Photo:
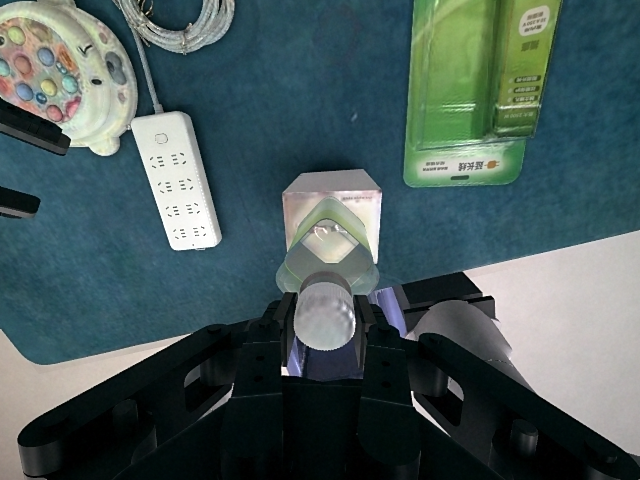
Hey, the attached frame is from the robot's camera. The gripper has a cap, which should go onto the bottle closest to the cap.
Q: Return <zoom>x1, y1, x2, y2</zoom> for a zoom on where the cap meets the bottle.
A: <zoom>280, 260, 380, 360</zoom>
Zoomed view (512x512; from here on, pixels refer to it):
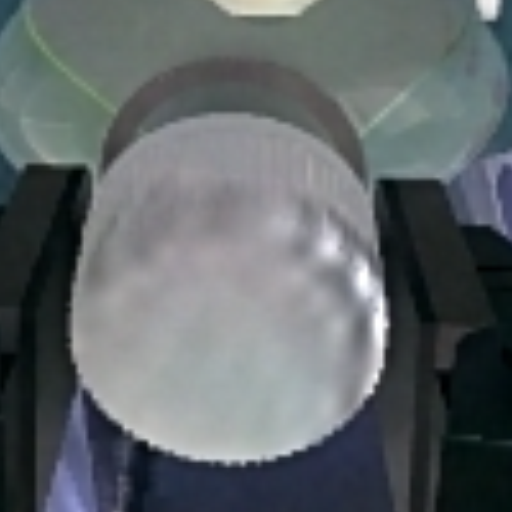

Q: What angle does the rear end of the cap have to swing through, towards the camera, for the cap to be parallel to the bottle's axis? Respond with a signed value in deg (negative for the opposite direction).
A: 2
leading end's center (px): [231, 239]
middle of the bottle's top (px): [232, 181]
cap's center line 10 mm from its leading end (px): [228, 295]
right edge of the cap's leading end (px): [376, 250]
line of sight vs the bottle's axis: 31°
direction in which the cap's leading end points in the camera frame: [0.04, -0.36, 0.93]
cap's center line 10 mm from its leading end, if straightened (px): [226, 293]
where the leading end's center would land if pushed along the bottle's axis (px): [236, 178]
